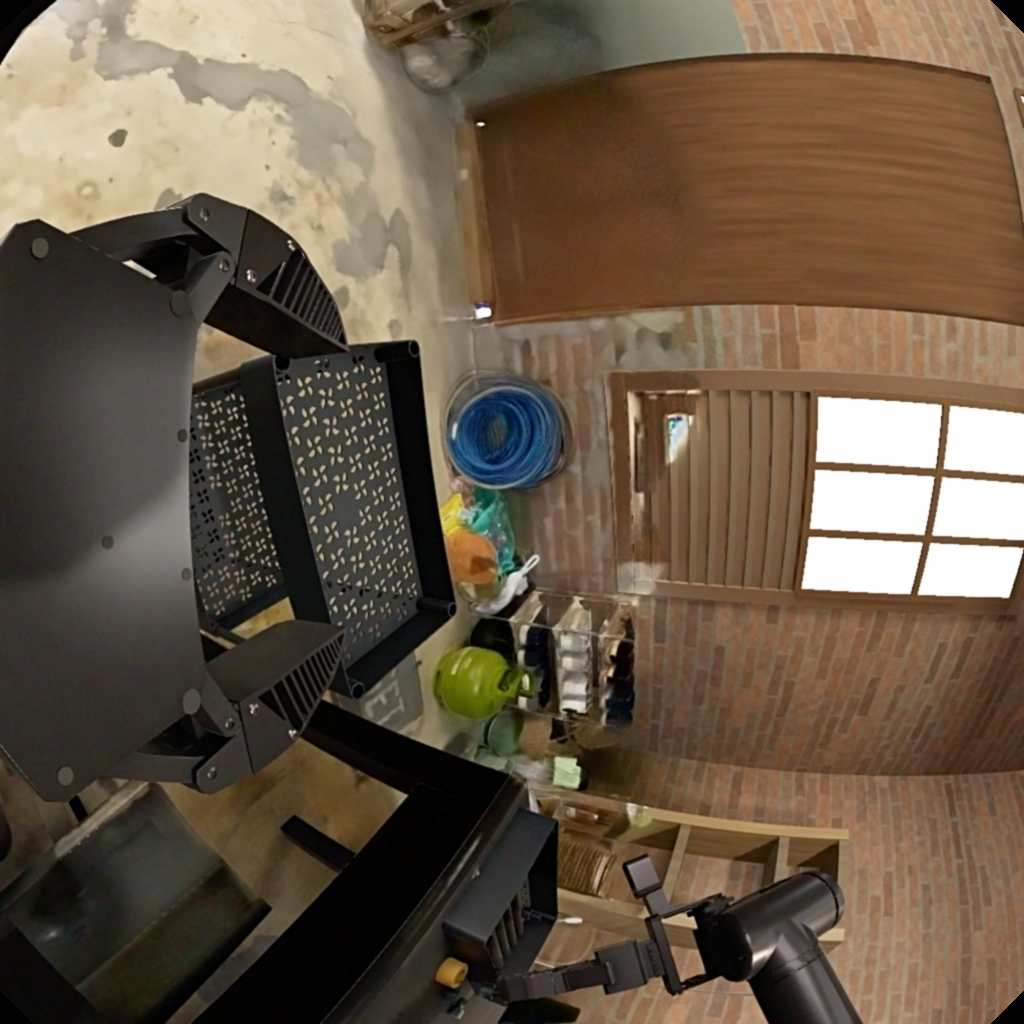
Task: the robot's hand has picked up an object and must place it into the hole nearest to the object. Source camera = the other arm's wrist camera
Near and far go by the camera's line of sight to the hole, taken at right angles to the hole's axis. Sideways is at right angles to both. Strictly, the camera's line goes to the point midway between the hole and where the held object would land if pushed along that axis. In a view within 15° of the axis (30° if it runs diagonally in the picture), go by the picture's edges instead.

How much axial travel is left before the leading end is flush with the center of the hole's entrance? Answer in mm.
30.4 mm

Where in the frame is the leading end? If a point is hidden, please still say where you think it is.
[480, 989]

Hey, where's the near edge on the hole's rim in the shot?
[457, 975]

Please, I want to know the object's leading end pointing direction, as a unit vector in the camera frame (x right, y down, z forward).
[-0.98, -0.07, 0.19]

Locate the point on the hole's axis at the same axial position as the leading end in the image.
[484, 987]

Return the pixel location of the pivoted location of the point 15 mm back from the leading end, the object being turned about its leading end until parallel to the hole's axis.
[493, 994]

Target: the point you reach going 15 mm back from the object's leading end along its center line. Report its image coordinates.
[494, 992]

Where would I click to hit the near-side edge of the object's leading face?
[479, 988]

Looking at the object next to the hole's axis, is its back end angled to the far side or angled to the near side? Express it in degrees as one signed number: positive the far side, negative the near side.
+9

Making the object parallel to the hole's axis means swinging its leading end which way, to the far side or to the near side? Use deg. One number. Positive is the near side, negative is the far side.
-9

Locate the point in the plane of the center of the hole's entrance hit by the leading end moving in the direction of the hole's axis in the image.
[456, 978]

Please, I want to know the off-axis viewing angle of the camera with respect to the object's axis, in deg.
84°

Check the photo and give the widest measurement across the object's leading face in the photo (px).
16 px

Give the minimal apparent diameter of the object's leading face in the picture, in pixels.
2 px

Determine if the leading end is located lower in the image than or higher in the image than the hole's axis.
lower

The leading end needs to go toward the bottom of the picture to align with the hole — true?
no

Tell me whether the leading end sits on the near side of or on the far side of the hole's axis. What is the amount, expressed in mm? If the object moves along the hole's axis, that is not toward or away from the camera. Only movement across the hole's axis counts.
Hard to tell from this view: somewhere between 19.0 mm to the near side and 2.0 mm to the near side. I'd look again from closer, or from another side.

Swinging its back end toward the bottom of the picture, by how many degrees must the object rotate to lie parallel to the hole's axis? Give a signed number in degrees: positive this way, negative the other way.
+13

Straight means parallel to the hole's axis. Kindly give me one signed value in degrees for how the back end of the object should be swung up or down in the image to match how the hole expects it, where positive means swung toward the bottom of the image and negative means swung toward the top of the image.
+13°
